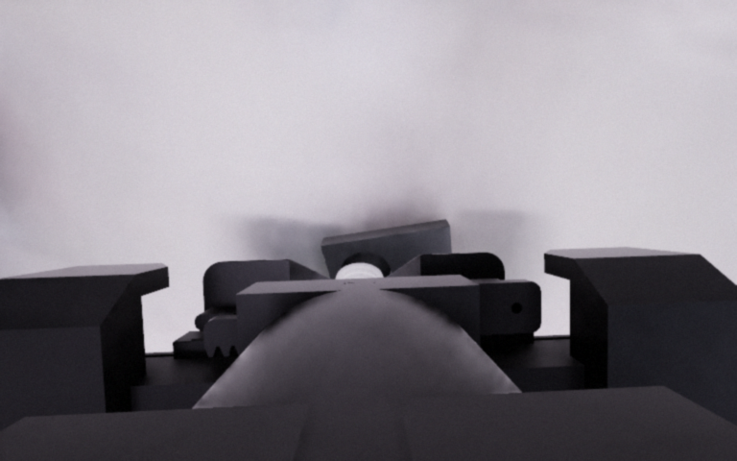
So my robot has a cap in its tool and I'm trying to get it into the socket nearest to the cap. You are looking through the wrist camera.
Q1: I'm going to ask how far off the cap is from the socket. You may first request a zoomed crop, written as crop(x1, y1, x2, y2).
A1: crop(300, 210, 410, 320)
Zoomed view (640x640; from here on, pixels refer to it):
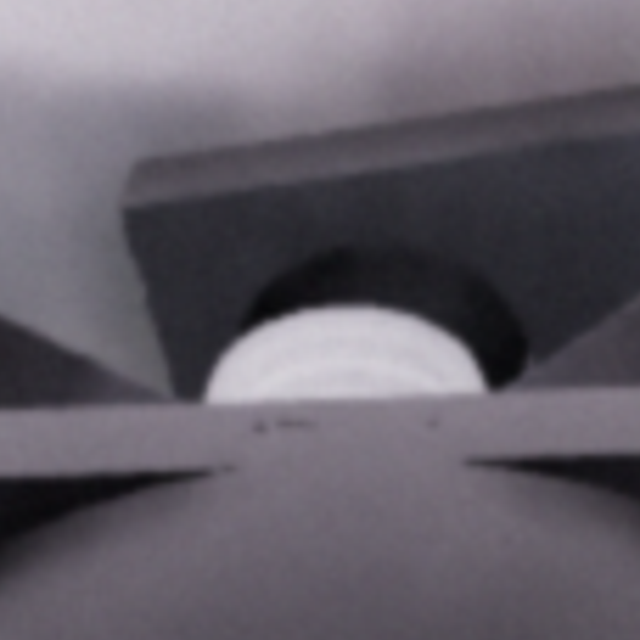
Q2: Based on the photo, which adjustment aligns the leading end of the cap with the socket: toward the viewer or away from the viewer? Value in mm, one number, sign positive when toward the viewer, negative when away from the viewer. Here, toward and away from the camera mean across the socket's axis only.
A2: 1
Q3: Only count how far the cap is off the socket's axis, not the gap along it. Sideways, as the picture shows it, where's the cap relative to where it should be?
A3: Too far left
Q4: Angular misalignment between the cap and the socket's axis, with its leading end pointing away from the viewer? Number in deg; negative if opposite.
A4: -14
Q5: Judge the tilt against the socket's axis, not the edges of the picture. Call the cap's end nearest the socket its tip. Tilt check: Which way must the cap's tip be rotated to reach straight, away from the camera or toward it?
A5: The tip must be rotated 14° away from the camera.
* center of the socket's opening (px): x=382, y=374
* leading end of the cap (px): x=346, y=399
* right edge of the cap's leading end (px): x=484, y=403
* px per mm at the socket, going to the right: 9.2
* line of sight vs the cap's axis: 50 degrees
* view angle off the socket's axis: 34 degrees
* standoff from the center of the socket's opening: 5 mm
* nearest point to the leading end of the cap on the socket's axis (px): x=379, y=399
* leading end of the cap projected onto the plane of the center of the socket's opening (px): x=349, y=374
